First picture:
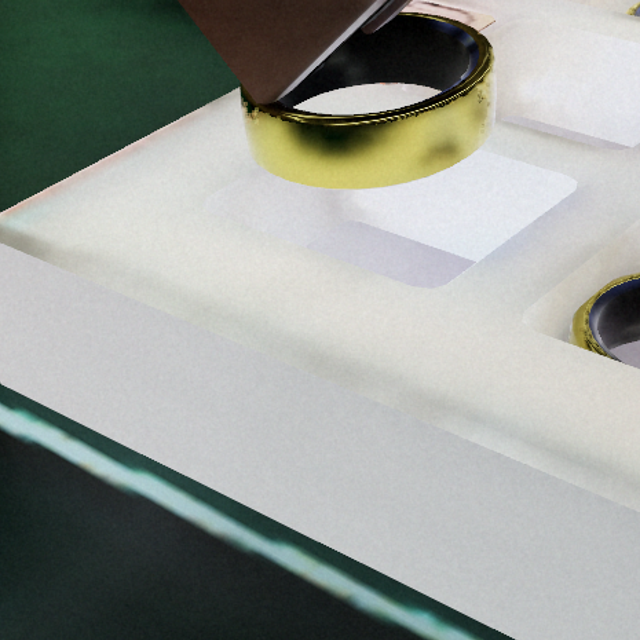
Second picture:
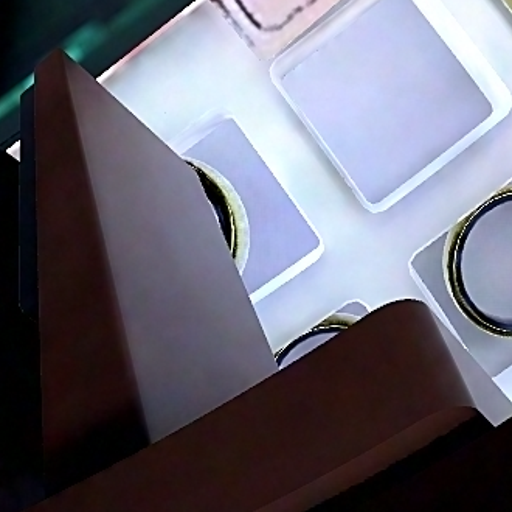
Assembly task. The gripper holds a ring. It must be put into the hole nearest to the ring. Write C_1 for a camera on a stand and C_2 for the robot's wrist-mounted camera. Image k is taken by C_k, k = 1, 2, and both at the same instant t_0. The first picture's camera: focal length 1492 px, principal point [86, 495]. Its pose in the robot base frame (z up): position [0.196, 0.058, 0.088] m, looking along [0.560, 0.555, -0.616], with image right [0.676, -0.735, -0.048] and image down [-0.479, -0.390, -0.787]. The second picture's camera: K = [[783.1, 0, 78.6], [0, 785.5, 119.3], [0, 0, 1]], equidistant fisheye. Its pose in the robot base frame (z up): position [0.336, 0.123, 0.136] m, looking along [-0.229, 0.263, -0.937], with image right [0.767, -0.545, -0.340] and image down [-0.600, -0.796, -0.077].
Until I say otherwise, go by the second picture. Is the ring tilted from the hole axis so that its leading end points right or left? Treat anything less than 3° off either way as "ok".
right
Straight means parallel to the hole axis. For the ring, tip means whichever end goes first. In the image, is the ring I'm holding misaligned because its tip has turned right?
Yes
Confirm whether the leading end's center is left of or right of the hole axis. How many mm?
left, 3.0 mm
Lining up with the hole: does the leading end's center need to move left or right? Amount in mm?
right, 3.0 mm
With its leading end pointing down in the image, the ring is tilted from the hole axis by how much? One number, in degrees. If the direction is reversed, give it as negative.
-0.2
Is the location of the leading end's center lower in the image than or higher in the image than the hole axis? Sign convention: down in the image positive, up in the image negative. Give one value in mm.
+0.8
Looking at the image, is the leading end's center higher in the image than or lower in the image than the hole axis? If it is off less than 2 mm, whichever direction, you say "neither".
neither
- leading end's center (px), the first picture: [368, 132]
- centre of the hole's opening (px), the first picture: [389, 193]
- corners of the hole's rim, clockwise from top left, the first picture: [196, 205], [354, 113], [582, 181], [433, 291]
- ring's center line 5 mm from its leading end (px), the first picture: [366, 83]
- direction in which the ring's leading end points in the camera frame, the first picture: [0.17, 0.76, 0.63]
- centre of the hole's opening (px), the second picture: [202, 228]
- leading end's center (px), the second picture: [172, 236]
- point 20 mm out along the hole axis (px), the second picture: [172, 237]
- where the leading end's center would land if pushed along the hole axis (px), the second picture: [183, 233]
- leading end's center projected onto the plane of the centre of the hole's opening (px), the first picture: [363, 201]
